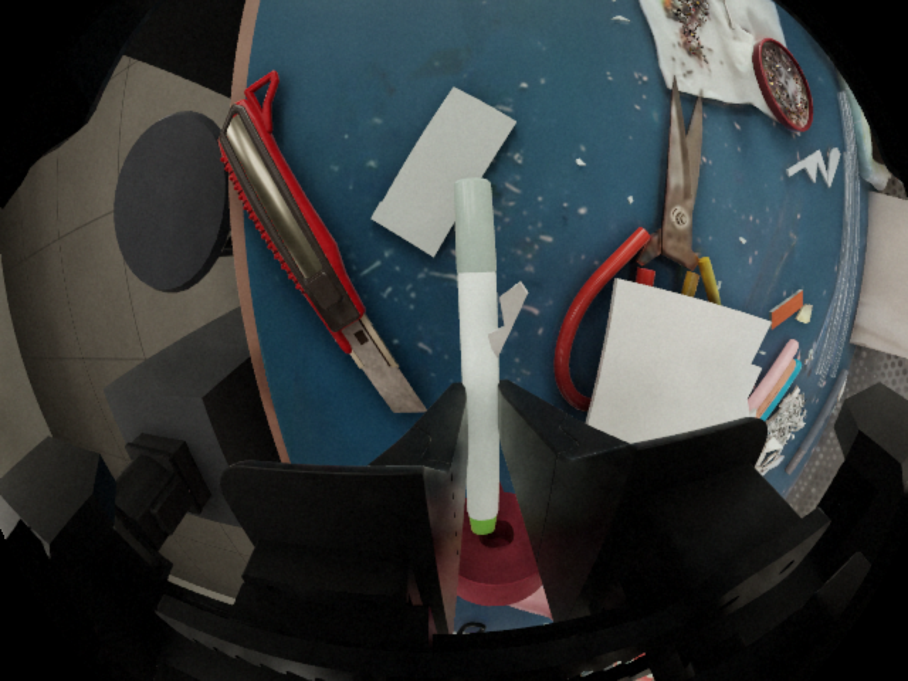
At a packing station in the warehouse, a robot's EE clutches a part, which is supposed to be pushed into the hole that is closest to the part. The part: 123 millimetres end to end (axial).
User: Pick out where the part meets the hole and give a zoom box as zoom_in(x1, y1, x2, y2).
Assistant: zoom_in(400, 430, 550, 580)
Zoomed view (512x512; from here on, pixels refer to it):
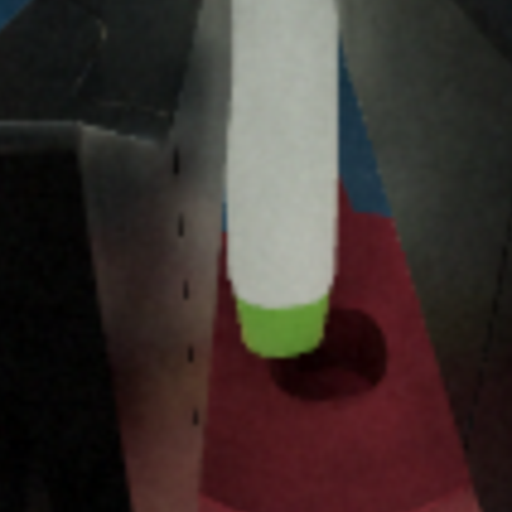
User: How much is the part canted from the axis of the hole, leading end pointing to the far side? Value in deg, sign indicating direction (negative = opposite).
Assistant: -8
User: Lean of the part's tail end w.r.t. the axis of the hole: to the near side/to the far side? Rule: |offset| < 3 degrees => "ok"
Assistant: Far side
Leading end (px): (281,334)
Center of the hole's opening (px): (326,352)
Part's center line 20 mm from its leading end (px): (280,205)
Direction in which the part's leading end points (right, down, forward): [0.05, 0.97, 0.22]
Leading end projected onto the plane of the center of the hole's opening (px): (282,355)
